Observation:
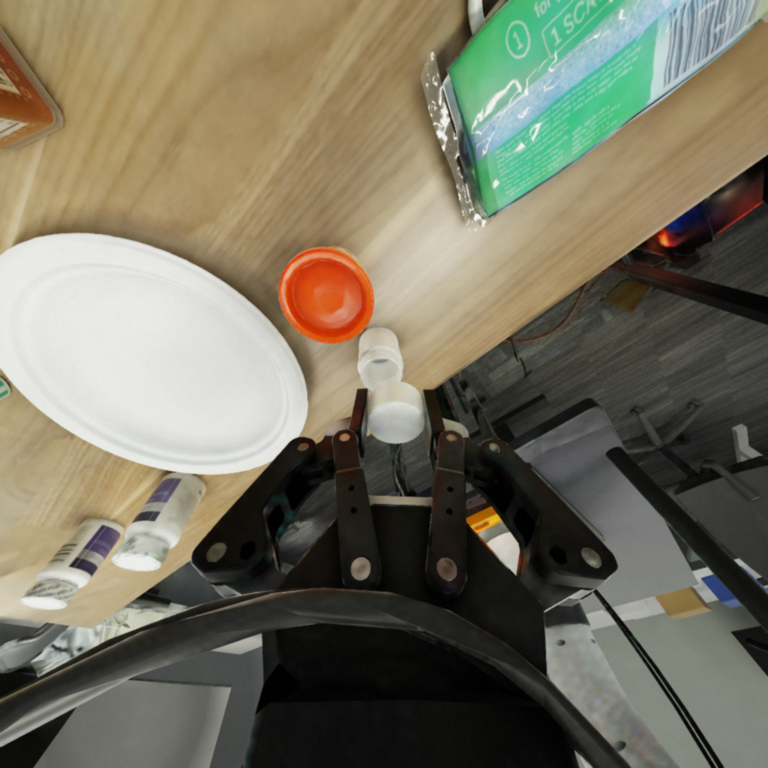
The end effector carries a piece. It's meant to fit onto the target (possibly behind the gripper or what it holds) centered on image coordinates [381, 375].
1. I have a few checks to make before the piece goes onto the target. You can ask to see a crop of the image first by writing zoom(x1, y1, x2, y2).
zoom(340, 340, 450, 450)
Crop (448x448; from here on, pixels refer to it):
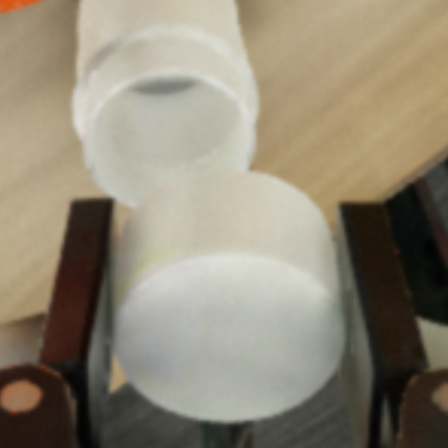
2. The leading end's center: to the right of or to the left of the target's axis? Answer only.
Right
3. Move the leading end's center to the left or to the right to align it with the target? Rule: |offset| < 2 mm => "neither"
Left
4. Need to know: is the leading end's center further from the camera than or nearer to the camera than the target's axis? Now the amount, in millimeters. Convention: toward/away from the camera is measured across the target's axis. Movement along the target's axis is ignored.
Further, 3.3 mm
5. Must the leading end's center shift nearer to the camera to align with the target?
Yes
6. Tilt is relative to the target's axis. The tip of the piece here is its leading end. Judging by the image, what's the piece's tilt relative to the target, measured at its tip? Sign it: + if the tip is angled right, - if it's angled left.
3.6°
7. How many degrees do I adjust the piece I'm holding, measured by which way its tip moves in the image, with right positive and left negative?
-3.6°
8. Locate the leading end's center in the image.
(225, 254)
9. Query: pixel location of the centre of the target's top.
(169, 145)
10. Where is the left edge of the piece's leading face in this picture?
(118, 261)
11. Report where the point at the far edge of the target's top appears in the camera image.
(177, 215)
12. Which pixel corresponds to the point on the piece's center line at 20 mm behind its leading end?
(228, 349)
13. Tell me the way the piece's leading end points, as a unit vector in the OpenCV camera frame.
[0.01, -0.60, 0.80]
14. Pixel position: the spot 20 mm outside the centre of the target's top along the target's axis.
(174, 217)
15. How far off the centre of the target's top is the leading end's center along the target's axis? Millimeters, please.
26.3 mm
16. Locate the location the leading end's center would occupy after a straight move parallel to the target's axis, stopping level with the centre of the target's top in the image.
(212, 157)
